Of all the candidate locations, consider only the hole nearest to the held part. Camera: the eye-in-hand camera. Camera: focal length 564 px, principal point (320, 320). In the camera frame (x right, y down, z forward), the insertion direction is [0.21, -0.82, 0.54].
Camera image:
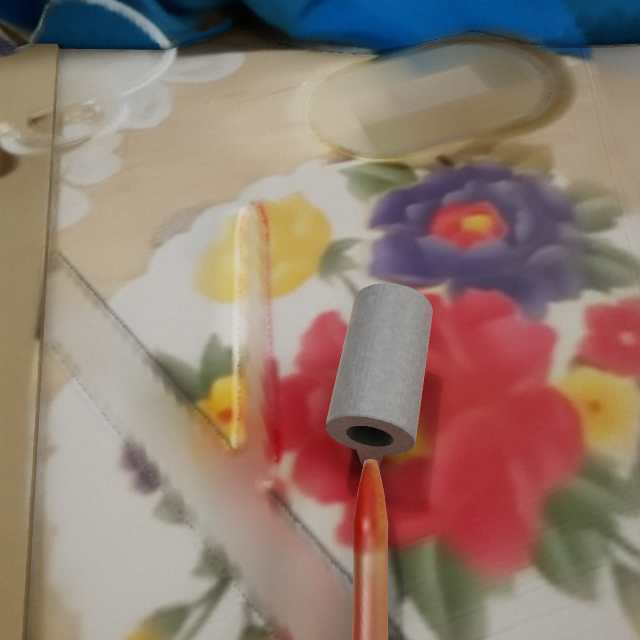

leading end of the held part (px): (370, 461)
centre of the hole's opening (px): (369, 436)
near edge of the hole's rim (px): (371, 426)
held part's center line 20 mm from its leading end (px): (370, 524)
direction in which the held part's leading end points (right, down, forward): [0.06, -0.81, 0.58]
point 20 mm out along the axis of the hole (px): (358, 497)
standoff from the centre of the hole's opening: 6.7 mm
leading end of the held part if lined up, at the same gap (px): (366, 456)
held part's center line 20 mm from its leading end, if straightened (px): (360, 524)
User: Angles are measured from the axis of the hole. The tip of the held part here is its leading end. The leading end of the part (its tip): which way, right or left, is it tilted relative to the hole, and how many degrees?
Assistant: Left, 9°
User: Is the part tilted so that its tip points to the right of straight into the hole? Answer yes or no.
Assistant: no
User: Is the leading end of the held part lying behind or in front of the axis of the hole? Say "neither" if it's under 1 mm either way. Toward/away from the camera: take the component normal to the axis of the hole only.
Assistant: behind
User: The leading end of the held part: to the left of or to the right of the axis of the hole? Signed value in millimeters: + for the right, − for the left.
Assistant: 1.8
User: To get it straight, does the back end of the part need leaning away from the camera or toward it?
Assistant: Away from the camera
